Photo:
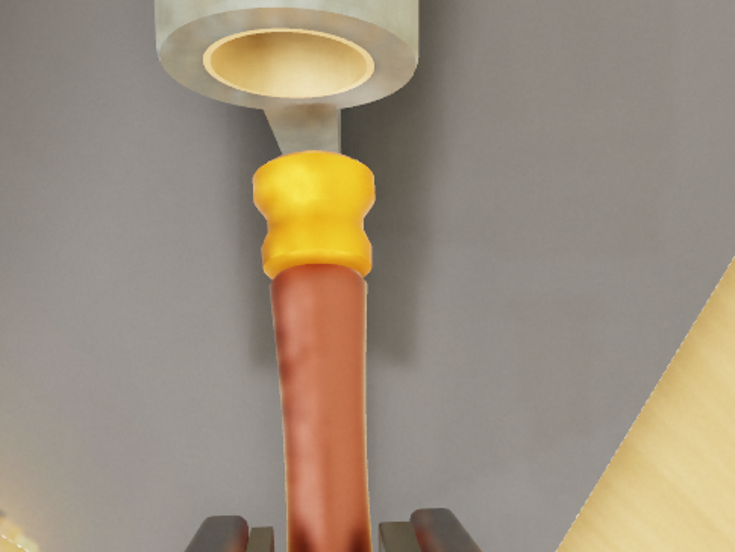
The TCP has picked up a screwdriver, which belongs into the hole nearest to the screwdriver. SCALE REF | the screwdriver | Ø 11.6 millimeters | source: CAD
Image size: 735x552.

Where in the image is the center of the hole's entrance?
(289, 66)

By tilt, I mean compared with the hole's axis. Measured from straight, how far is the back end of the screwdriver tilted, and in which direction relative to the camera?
7.9°, toward the camera

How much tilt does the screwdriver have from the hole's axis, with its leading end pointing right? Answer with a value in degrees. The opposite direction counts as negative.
-1.4

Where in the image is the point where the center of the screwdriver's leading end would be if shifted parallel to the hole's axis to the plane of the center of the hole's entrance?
(312, 101)

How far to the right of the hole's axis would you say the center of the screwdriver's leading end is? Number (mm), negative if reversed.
2

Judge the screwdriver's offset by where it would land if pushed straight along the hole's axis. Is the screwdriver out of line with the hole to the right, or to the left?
right

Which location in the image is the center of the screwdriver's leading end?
(313, 174)

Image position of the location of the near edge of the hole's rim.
(287, 31)

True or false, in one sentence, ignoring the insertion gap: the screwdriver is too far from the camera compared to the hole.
True, it is too far from the camera.

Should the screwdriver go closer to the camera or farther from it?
Closer

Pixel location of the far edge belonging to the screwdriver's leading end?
(313, 199)

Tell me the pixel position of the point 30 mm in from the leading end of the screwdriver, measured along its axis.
(327, 490)
